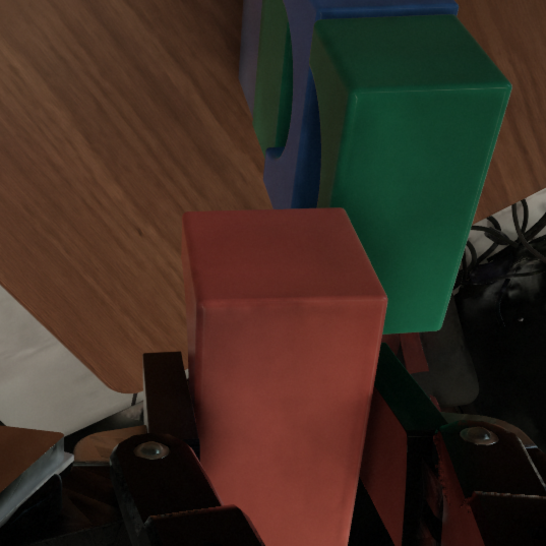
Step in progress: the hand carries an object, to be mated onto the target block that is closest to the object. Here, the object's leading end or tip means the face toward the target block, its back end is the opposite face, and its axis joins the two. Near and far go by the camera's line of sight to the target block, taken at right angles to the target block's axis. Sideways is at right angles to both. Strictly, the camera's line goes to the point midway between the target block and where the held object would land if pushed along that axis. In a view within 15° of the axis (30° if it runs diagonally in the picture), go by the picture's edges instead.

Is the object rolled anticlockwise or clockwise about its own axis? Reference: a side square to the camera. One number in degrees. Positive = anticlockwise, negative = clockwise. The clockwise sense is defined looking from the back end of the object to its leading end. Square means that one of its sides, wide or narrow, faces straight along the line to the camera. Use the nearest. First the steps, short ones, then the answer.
Across its leading end, its midline runs from (179, 343) to (328, 339)
Square to the camera, that would run from (181, 357) to (328, 325)
So it's rolled about 14° clockwise
Final answer: -14
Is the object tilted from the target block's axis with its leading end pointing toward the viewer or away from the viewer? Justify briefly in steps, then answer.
If it were straight, the object would be seen about 46° from end-on
It's seen about 38° from end-on
Its back end leans 46 - 38 = 8° toward the viewer, so its leading end points away from the viewer
Final answer: away
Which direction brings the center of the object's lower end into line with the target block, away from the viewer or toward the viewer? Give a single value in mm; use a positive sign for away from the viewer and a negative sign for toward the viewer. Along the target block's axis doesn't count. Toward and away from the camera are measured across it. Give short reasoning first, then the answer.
Leading end at (254, 341), target block at (402, 226)
Gap along the axis ≈ 8.8 mm
Pushed straight on, it lands at (246, 311)
Its miss has a component of 26.6 px away from the viewer
Scale that way ≈ 3.69 px/mm
Offset = 26.6 / 3.69 = 7.2 mm
Final answer: -7.2
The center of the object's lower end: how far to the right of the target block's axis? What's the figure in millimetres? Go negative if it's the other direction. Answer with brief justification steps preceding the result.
Leading end at (254, 341), target block at (402, 226)
Gap along the axis ≈ 8.8 mm
Pushed straight on, it lands at (246, 311)
Its miss has a component of 175.8 px to the left
Scale that way ≈ 5.14 px/mm
Offset = 175.8 / 5.14 = 34.2 mm
Final answer: -34.2
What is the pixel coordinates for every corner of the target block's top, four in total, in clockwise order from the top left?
(350, 90), (517, 83), (443, 334), (309, 342)
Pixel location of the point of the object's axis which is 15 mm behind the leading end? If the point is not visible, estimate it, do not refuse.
(265, 391)
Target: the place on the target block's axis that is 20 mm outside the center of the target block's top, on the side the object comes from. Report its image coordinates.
(438, 296)
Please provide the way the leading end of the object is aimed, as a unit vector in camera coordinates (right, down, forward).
[-0.04, -0.52, 0.85]
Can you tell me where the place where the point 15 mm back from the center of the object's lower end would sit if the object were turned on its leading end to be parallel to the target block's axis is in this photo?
(269, 399)
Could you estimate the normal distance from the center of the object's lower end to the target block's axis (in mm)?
34.9
